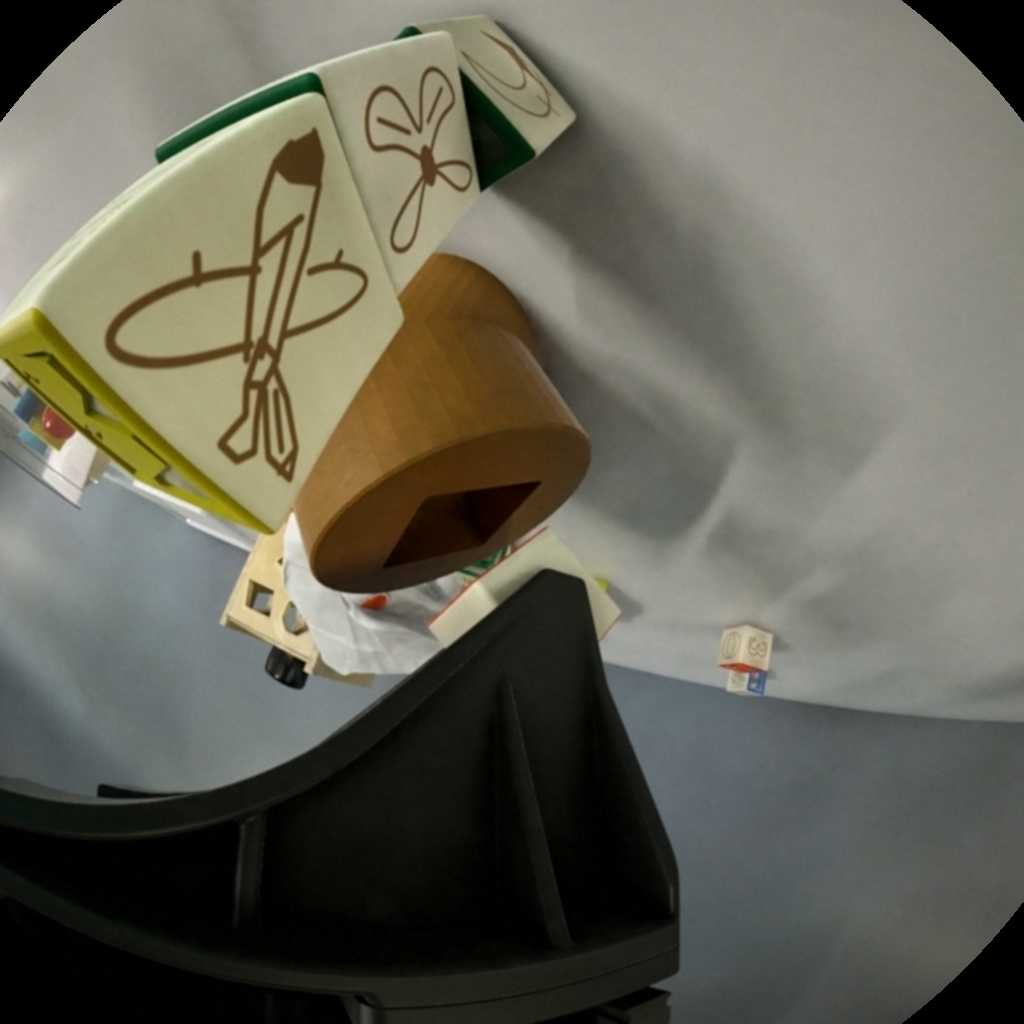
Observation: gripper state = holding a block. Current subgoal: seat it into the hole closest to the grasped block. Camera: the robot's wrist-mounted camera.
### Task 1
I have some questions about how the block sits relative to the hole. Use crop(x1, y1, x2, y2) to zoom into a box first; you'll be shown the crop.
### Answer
crop(330, 360, 630, 660)
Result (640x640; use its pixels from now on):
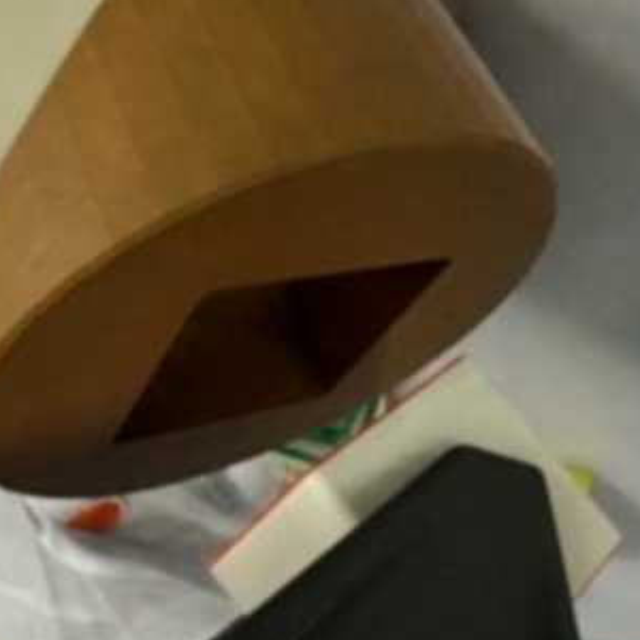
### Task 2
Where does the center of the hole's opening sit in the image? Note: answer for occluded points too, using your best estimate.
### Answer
(277, 354)
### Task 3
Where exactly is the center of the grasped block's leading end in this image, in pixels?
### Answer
(333, 460)
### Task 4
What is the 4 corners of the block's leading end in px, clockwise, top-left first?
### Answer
(203, 568), (303, 471), (469, 347), (355, 453)
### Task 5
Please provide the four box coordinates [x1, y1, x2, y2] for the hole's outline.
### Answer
[108, 256, 456, 447]
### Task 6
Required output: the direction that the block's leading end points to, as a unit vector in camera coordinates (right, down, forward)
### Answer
[-0.64, -0.76, 0.13]
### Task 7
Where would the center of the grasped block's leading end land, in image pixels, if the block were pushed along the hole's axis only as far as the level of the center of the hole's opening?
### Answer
(281, 352)
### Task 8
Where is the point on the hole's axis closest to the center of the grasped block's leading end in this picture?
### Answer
(329, 462)
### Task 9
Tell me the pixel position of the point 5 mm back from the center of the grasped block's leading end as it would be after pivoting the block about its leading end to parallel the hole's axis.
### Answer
(351, 497)
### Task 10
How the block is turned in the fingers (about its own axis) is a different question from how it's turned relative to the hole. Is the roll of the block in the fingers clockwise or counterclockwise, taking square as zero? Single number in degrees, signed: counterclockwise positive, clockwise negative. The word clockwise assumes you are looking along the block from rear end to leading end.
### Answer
0.9
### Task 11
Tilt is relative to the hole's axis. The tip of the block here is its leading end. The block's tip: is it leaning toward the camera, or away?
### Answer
toward
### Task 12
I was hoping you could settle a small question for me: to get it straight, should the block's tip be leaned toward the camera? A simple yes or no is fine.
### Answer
No
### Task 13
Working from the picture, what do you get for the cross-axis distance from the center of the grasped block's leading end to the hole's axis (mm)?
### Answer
1
